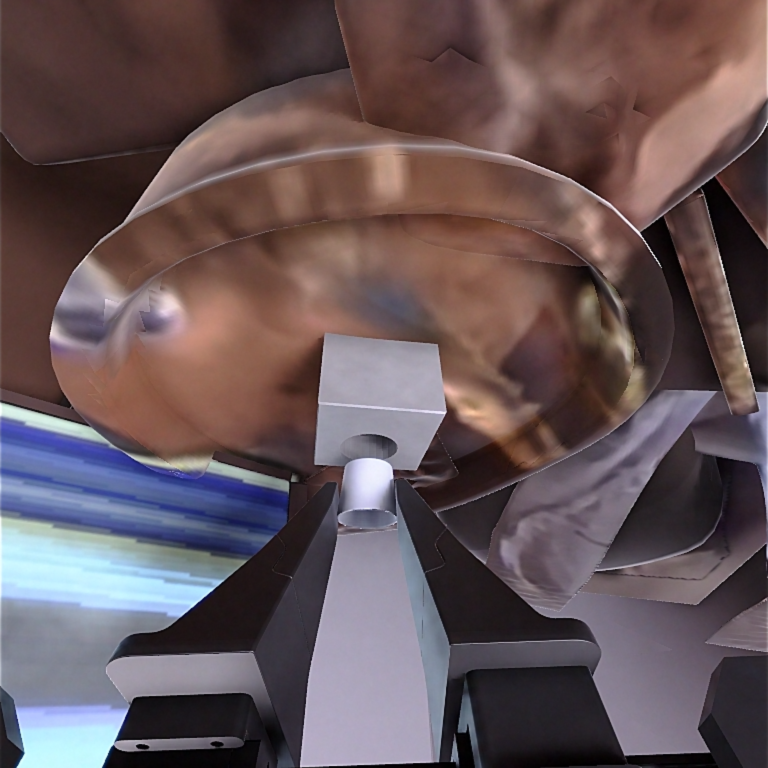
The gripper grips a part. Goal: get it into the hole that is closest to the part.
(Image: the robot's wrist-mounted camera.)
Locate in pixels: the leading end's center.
[368, 468]
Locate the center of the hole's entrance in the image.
[368, 448]
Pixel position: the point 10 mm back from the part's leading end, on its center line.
[368, 493]
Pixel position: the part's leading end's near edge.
[368, 457]
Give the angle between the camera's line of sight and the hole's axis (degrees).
61.7
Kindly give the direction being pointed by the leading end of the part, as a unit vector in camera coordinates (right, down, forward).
[0.00, -0.81, 0.59]
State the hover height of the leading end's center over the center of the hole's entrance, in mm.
6.1
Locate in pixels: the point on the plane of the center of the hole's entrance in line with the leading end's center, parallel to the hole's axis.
[368, 453]
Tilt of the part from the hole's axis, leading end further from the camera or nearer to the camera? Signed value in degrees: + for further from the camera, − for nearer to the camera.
-0.9
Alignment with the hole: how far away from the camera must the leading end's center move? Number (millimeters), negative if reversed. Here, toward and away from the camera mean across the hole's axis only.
-4.1
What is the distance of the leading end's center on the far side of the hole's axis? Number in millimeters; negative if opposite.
+4.1
